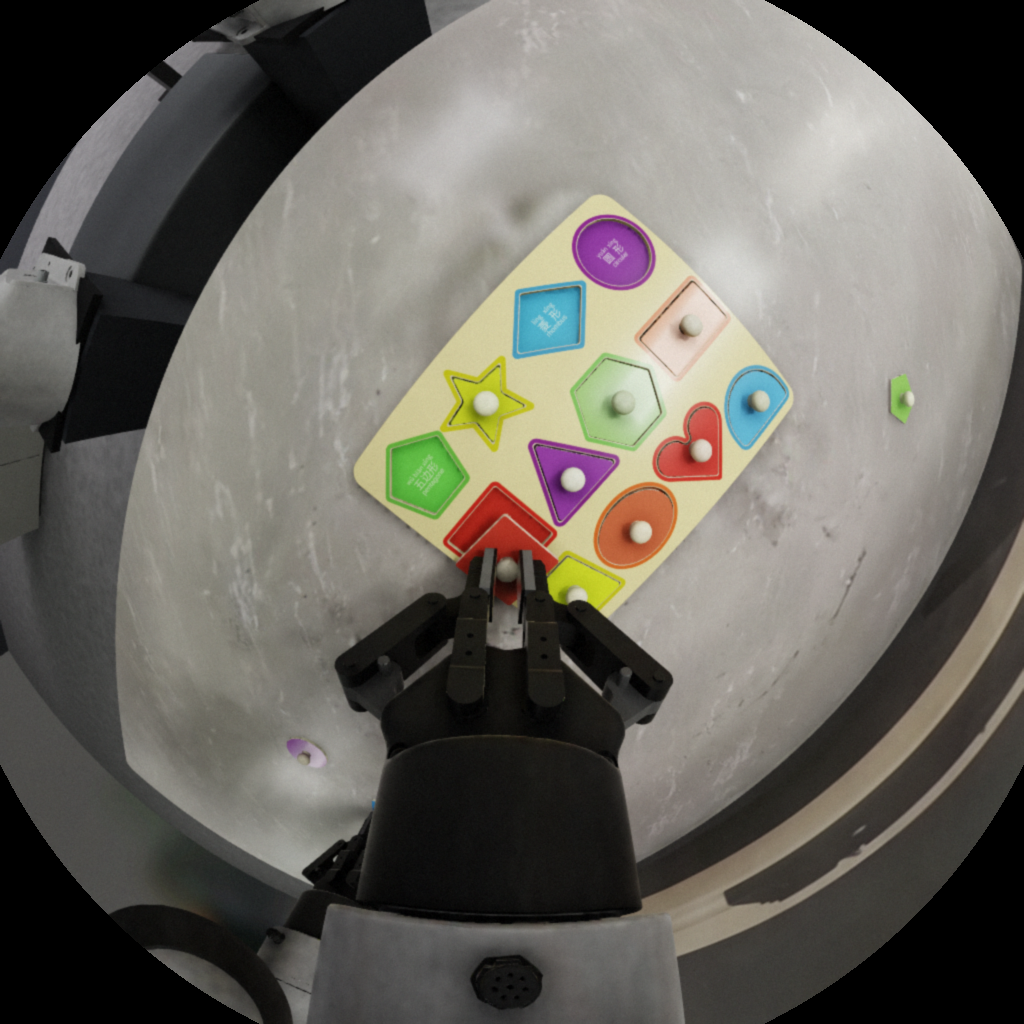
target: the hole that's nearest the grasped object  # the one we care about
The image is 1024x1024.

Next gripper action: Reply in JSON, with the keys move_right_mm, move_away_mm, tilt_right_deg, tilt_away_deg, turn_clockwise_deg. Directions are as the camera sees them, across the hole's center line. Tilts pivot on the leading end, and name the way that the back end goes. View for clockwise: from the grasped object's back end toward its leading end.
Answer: {"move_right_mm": -4.4, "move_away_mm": -11.5, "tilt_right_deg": 1, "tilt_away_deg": -7, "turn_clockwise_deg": -2}
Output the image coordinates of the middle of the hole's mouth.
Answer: [499, 538]
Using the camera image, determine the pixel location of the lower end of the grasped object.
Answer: [507, 560]
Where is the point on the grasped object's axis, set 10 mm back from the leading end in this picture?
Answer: [506, 569]
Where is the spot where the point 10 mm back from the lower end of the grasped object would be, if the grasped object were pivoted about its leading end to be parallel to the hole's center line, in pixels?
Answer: [507, 567]
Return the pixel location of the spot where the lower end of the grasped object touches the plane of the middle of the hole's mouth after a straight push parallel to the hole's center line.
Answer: [507, 556]
